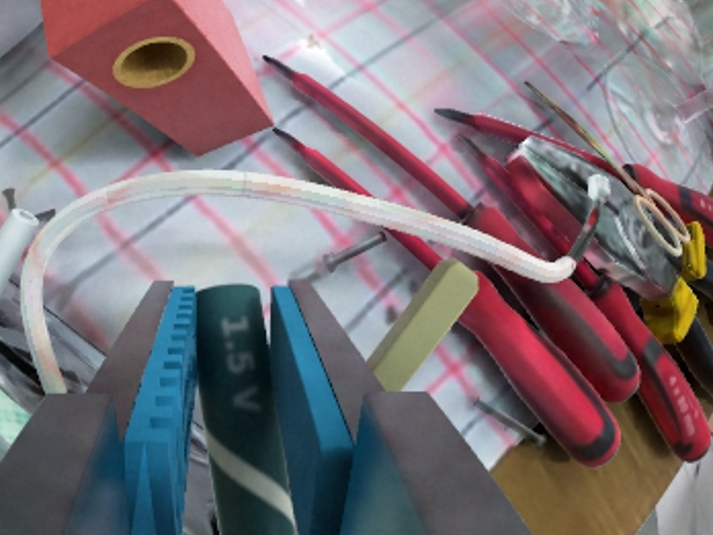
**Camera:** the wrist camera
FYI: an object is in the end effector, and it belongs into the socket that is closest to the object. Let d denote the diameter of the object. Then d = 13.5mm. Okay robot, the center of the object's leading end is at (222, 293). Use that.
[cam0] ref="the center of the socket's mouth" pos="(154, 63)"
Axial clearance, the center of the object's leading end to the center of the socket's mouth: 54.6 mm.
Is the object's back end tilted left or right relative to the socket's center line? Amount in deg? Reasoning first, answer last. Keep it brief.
Leading end at (222, 293)
30 mm back along its center line: (246, 458)
If it were straight, that would be at (266, 452)
The difference has a component of 20.3 px left
At about 5.57 px/mm, that's 20.3 / 5.57 = 3.6 mm
Its back end leans asin(3.6 / 30) = 7° that way, so its leading end points right
=> Left, 7 deg

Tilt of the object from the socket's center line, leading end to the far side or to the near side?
Far side

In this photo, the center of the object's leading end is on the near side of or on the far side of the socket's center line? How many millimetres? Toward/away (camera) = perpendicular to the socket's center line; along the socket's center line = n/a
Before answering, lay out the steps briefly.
Leading end at (222, 293), socket at (154, 63)
Gap along the axis ≈ 54.6 mm
Pushed straight in, it lands at (154, 58)
Its miss has a component of 4.5 px to the near side
Scale that way ≈ 2.66 px/mm
Offset = 4.5 / 2.66 = 1.7 mm
=> Near side, 1.7 mm

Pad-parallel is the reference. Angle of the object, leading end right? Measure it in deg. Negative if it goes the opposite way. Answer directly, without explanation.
-8

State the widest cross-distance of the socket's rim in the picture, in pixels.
69 px

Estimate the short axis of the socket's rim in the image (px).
39 px

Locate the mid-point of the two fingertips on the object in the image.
(231, 326)

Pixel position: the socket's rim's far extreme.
(159, 81)

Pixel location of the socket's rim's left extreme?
(121, 73)
